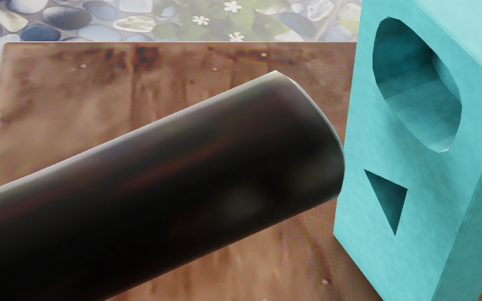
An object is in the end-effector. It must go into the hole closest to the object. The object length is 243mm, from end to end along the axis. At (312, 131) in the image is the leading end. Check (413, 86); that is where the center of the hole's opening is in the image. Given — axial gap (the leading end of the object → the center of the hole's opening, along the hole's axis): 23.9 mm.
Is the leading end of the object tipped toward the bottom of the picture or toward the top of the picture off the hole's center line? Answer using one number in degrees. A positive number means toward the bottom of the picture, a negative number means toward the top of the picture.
-2
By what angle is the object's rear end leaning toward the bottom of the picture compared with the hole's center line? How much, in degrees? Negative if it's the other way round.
2
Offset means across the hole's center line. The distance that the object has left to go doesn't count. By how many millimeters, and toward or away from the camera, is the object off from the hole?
5.8 mm away from the camera.
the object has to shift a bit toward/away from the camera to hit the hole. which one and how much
toward, 5.8 mm
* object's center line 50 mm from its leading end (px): (81, 232)
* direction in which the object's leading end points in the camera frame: [0.82, -0.44, 0.37]
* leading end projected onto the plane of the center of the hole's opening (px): (402, 96)
